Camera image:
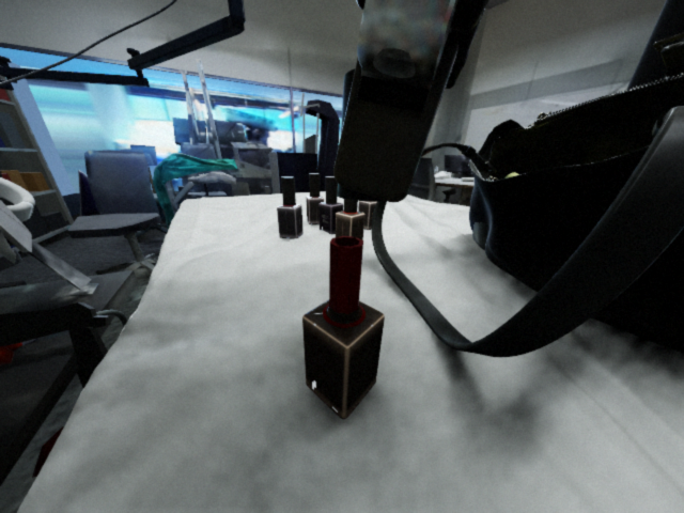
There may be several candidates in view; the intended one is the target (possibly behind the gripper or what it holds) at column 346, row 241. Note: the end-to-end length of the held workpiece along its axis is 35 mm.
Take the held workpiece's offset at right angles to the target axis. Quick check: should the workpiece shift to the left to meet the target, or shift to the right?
It should shift to the left.
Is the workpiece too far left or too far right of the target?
right
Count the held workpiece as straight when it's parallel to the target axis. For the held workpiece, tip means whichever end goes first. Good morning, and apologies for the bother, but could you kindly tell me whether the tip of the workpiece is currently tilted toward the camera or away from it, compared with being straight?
Toward
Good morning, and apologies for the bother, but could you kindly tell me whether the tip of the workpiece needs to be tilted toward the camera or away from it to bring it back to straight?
Away
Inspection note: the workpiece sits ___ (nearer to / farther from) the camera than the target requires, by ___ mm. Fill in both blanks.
Farther from, 3.9 mm
